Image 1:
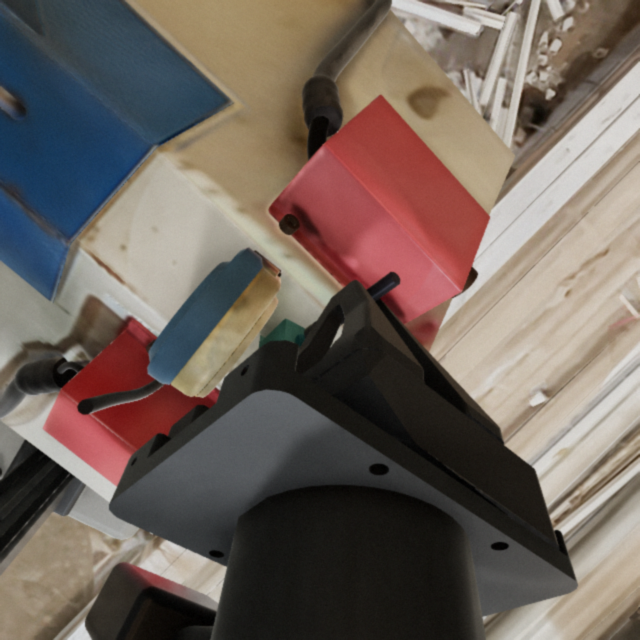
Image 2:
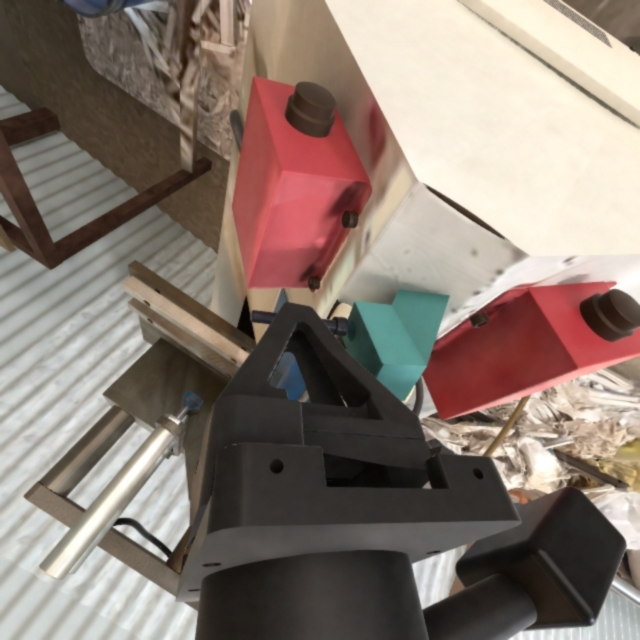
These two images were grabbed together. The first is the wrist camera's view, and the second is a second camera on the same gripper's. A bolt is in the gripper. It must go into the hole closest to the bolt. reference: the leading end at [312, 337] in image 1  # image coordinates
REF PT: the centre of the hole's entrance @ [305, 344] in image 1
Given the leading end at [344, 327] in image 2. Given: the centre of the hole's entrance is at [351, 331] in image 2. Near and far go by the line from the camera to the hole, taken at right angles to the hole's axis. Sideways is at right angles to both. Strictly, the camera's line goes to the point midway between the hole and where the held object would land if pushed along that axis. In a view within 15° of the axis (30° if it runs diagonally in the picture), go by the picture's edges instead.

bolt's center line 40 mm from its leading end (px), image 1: [380, 288]
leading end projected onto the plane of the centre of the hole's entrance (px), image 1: [307, 342]
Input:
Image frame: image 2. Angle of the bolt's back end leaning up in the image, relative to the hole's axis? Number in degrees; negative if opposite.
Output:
2
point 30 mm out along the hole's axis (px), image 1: [350, 305]
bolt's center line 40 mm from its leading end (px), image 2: [268, 318]
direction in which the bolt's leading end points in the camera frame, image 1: [-0.66, 0.49, 0.57]
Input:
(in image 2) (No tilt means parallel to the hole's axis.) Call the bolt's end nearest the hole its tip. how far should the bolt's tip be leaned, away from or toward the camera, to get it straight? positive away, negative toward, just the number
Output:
-4°
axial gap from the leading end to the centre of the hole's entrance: 4 mm
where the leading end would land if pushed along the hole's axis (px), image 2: [351, 327]
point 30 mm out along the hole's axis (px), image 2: [295, 326]
